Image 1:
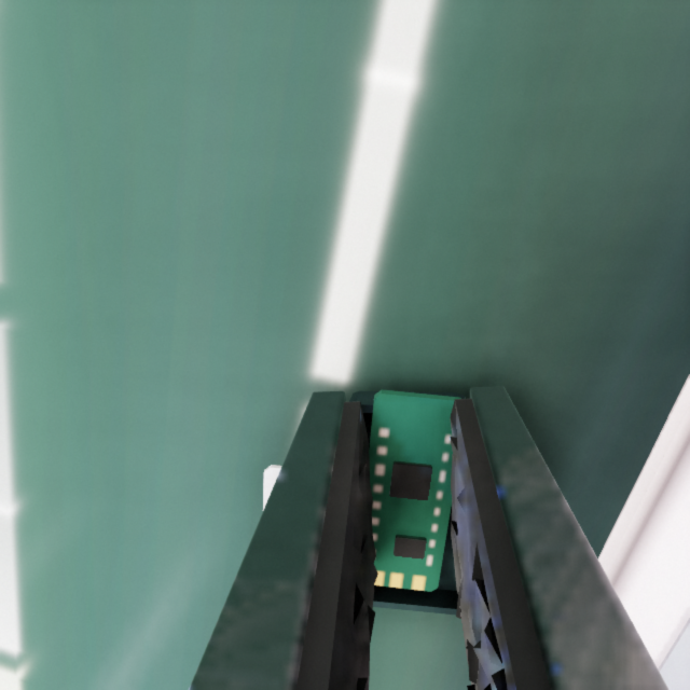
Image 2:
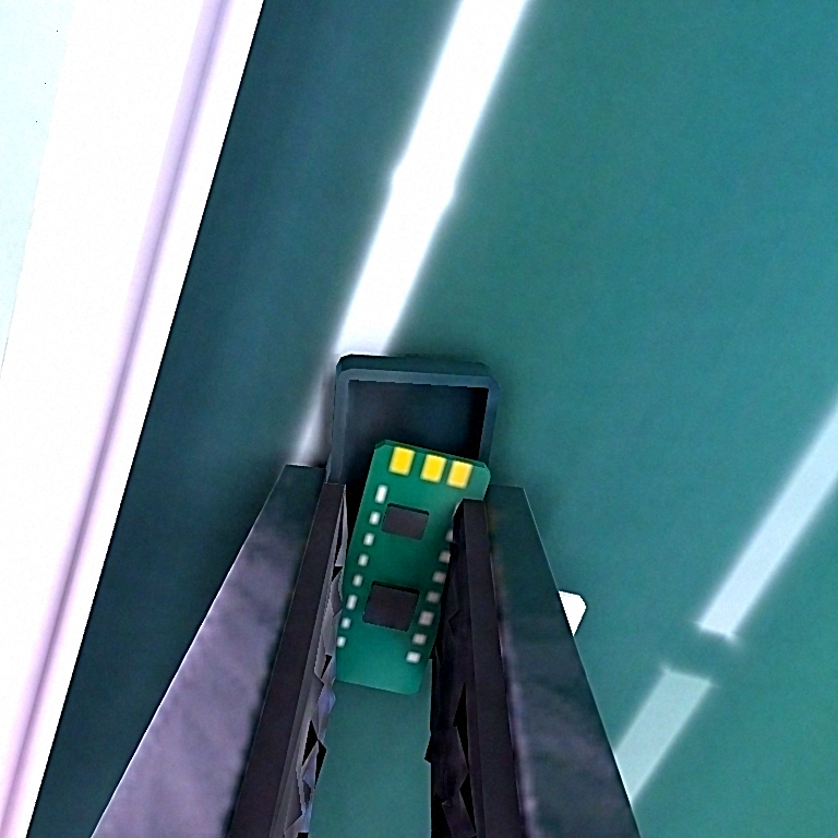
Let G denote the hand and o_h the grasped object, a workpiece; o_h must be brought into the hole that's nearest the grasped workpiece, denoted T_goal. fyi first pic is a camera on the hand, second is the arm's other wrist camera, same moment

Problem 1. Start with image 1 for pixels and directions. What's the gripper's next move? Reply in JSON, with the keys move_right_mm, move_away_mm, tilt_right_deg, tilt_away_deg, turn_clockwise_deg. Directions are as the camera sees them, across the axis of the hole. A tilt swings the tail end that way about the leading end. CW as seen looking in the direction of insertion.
{"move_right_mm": 0.7, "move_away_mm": 4.5, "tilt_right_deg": -7, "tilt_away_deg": 3, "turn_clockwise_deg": 0}
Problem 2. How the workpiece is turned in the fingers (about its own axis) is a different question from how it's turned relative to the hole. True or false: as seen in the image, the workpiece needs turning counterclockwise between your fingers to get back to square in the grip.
True
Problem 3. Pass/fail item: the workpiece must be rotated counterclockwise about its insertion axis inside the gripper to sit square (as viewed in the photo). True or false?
True
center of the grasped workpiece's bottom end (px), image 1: [407, 493]
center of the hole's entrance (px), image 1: [409, 515]
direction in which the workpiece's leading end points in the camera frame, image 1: [0.08, -0.35, 0.93]
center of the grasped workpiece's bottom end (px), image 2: [398, 572]
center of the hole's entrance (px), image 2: [402, 527]
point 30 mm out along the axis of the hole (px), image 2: [447, 778]
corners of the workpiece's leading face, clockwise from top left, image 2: [377, 436], [492, 463], [416, 688], [317, 667]
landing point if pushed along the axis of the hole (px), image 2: [397, 565]
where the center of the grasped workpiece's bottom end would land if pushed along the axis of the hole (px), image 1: [408, 487]
